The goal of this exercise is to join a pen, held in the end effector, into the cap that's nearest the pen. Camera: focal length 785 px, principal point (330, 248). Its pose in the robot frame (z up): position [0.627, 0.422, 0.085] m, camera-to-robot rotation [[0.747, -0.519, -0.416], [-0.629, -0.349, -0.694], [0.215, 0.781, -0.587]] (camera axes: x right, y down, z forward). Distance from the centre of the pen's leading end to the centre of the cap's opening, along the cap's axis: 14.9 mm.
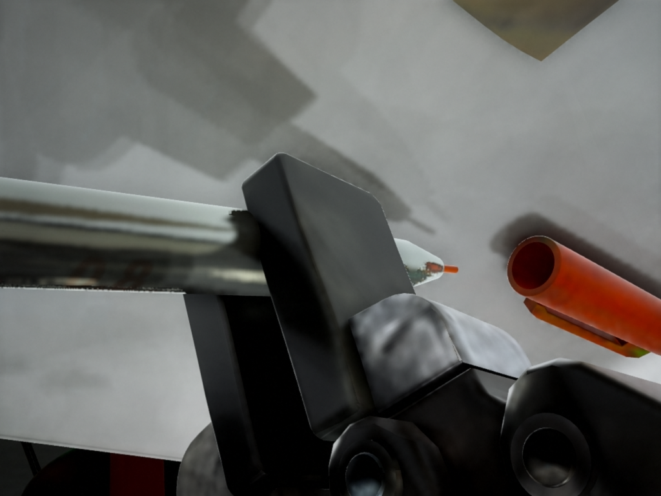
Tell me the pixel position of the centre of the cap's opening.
(532, 265)
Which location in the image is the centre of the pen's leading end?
(455, 269)
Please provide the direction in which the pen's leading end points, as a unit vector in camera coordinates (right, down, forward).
[0.59, 0.06, 0.80]
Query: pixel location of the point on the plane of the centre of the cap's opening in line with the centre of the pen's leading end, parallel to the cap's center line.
(501, 290)
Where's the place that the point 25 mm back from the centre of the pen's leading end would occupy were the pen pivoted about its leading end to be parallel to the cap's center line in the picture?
(362, 228)
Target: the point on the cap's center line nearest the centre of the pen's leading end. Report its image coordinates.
(487, 242)
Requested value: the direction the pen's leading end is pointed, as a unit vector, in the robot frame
[0.08, -0.95, -0.30]
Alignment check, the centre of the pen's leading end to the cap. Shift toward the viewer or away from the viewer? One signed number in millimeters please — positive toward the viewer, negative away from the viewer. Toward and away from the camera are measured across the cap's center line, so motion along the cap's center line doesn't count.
4.3
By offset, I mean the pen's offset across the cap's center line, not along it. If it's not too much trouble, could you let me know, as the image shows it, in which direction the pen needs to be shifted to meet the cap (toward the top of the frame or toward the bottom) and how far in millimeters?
Toward the top of the frame, 7.0 mm
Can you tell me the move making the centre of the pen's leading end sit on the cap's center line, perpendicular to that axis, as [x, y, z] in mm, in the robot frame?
[8.1, 1.0, -0.5]
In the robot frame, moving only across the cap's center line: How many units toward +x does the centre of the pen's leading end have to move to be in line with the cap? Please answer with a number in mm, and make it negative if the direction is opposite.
8.1
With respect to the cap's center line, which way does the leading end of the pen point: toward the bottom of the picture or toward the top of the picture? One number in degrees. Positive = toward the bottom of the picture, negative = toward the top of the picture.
-8
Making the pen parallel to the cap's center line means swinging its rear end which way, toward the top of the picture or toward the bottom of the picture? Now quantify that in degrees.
8° up
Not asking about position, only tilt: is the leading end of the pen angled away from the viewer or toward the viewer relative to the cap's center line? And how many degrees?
16° away
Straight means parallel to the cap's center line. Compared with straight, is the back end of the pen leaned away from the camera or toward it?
Toward the camera
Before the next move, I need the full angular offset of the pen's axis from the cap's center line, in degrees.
18
